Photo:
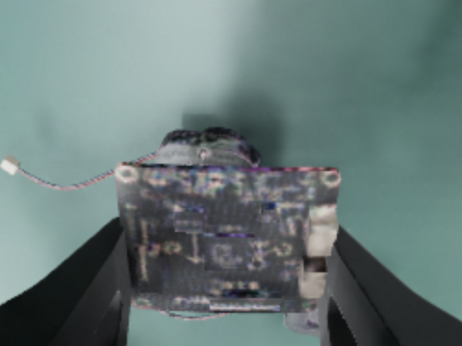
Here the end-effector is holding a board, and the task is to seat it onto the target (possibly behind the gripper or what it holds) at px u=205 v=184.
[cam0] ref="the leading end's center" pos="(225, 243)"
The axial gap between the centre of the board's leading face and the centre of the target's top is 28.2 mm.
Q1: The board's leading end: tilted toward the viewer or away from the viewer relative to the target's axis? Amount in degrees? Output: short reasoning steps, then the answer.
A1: Leading end at (225, 243)
10 mm back along its center line: (225, 283)
If it were straight, that would be at (213, 285)
The difference has a component of 4.4 px toward the viewer
At about 3.16 px/mm, that's 4.4 / 3.16 = 1.4 mm
Its tail end leans asin(1.4 / 10) = 8° that way, so its leading end points away from the viewer
=> Away, 8°

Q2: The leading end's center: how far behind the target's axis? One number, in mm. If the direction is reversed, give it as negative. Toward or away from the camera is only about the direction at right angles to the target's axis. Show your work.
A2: Leading end at (225, 243), target at (205, 184)
Gap along the axis ≈ 28.2 mm
Pushed straight on, it lands at (252, 149)
Its miss has a component of 48.2 px toward the viewer
Scale that way ≈ 3.06 px/mm
Offset = 48.2 / 3.06 = 15.8 mm
=> -15.8

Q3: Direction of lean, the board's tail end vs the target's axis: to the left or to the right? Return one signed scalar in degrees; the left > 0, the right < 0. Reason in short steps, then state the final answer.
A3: Leading end at (225, 243)
10 mm back along its center line: (225, 283)
If it were straight, that would be at (213, 285)
The difference has a component of 10.4 px to the right
At about 5.78 px/mm, that's 10.4 / 5.78 = 1.8 mm
Its tail end leans asin(1.8 / 10) = 10° that way, so its leading end points to the left
=> -10

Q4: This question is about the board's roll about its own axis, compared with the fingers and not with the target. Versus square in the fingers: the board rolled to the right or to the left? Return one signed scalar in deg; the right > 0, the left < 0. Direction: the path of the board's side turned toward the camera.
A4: 0

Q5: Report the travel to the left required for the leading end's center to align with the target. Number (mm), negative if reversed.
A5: 7.8

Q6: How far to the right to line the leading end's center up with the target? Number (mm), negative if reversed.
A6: -7.8

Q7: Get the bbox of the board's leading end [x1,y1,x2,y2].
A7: [115, 158, 340, 305]
